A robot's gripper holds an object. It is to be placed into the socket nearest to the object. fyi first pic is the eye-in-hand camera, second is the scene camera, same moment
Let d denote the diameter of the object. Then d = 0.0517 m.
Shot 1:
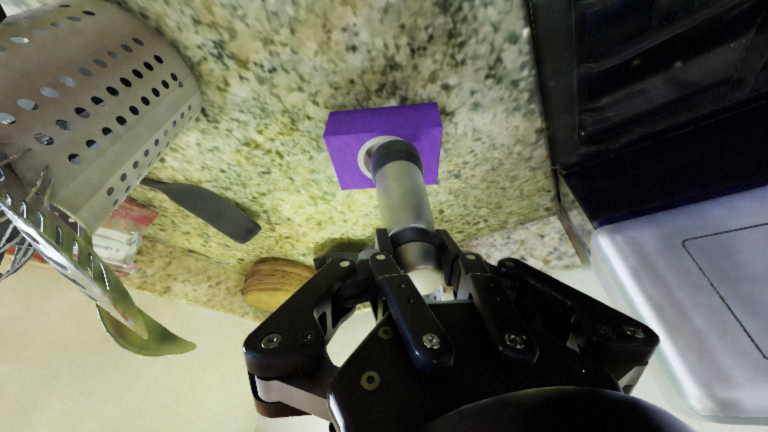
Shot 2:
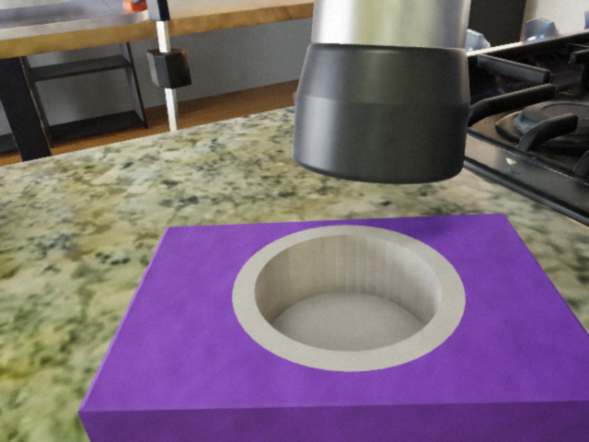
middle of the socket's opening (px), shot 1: [387, 161]
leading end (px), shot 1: [395, 162]
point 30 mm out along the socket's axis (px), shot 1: [387, 179]
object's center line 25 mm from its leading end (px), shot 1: [398, 176]
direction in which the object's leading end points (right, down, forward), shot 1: [-0.06, -0.66, 0.75]
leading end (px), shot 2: [374, 163]
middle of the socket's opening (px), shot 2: [345, 283]
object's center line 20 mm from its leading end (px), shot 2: [381, 97]
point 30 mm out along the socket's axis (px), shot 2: [344, 195]
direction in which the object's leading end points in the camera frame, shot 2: [-0.04, 0.94, 0.34]
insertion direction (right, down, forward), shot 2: [0.06, 0.86, 0.50]
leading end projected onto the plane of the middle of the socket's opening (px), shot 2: [372, 243]
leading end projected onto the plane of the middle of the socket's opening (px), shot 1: [395, 145]

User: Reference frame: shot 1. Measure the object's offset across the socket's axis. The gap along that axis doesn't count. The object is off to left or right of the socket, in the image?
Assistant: Right

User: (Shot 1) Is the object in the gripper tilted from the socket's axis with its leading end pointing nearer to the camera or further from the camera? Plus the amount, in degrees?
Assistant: 11° further

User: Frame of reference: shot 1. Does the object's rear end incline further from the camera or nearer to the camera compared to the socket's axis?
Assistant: nearer

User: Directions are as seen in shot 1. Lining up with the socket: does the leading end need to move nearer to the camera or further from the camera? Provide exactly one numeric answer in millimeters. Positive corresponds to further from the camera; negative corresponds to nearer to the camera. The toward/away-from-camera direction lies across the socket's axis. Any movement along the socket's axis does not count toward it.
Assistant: 22

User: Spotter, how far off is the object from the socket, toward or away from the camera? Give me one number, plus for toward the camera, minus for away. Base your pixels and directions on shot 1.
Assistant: +22 mm

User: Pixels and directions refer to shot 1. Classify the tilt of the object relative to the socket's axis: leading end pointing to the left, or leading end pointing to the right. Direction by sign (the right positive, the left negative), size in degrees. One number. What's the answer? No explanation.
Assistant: -5

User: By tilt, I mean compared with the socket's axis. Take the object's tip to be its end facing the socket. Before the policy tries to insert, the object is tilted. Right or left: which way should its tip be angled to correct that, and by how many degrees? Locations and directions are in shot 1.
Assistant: Right, 5 degrees

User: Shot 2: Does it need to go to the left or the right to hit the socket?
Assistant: left

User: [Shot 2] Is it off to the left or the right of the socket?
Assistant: right
